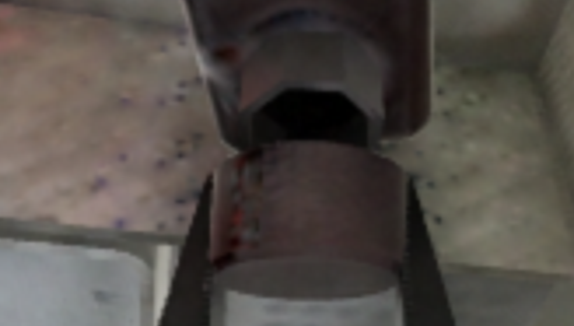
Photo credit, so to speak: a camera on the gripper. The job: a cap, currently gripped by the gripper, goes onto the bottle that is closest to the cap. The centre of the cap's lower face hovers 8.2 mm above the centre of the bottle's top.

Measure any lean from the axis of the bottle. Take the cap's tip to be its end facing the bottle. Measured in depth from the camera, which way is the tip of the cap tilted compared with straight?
Toward the camera
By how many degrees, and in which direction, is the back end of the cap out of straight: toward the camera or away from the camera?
25°, away from the camera
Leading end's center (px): (311, 177)
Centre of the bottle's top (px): (310, 137)
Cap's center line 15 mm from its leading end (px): (309, 280)
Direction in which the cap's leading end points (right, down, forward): [0.01, -0.96, 0.29]
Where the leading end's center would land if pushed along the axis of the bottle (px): (311, 137)
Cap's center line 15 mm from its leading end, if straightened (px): (310, 258)
